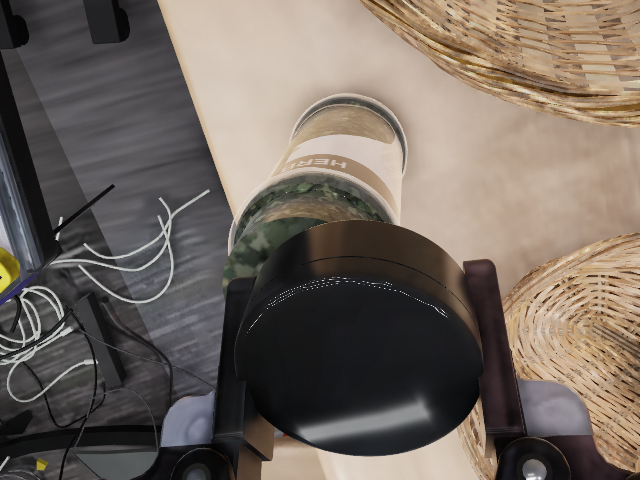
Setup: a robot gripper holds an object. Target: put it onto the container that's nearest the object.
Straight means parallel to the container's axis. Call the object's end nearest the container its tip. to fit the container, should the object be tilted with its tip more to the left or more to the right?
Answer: right
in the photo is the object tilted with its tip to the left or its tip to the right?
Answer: left
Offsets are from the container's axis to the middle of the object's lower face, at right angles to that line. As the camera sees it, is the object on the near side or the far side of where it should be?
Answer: the near side
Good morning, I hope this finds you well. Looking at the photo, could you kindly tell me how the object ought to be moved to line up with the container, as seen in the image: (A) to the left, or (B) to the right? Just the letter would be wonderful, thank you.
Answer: A
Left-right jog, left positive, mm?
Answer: 14.2 mm
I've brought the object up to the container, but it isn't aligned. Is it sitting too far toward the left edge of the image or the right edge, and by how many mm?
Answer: The right edge, 14.2 mm
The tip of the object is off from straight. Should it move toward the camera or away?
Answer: away
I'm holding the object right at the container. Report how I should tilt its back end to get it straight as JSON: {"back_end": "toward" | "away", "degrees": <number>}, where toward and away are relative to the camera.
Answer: {"back_end": "toward", "degrees": 7}
